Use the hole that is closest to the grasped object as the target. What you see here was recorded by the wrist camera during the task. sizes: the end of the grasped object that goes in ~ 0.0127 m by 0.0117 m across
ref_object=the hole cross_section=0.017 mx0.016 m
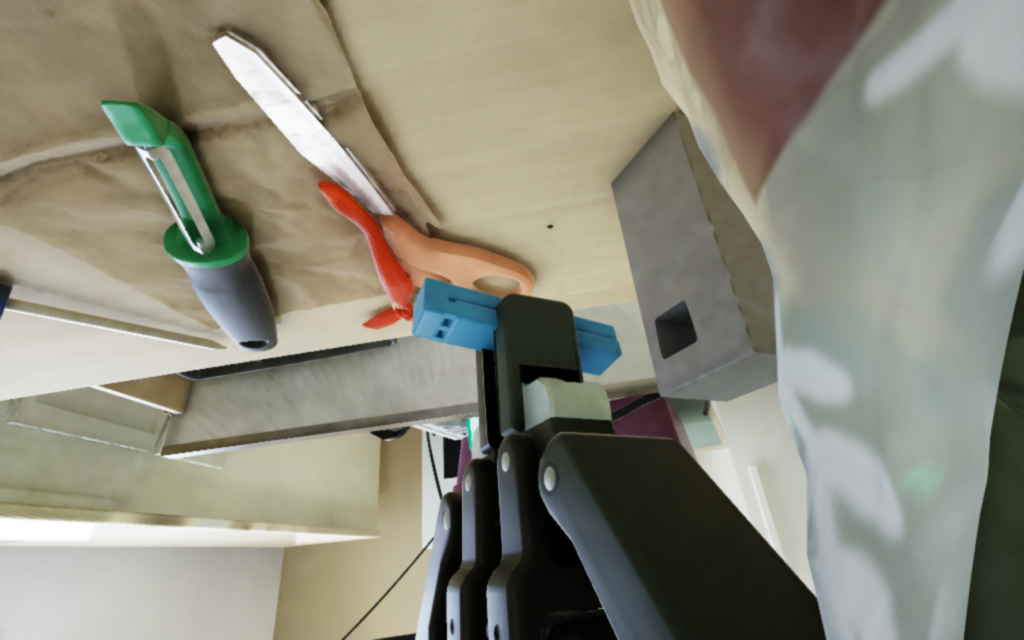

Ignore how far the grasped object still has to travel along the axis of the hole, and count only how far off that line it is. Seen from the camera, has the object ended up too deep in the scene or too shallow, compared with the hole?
Too shallow

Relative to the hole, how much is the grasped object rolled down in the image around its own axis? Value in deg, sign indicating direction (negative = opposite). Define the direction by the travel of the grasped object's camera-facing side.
-12

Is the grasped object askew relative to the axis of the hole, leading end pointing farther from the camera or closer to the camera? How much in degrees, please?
closer, 2°

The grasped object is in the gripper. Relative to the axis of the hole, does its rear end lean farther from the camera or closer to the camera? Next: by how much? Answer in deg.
farther, 2°

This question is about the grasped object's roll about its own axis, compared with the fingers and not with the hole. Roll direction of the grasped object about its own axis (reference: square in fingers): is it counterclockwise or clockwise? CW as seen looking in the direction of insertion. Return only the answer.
counterclockwise

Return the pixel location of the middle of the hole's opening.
(674, 330)

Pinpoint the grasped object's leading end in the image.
(609, 351)

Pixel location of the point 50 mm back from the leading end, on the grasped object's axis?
(453, 316)

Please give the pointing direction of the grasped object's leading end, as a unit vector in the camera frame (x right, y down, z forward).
[0.91, 0.21, 0.37]

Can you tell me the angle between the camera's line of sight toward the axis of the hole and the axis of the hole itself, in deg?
47°

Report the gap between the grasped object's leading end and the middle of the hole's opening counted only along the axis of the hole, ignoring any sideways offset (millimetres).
30.9 mm

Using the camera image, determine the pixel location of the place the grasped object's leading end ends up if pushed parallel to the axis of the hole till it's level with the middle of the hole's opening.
(685, 360)

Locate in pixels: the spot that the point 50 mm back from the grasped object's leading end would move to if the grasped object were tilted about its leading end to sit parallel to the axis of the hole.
(452, 332)

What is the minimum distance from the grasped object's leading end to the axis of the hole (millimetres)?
12.1 mm
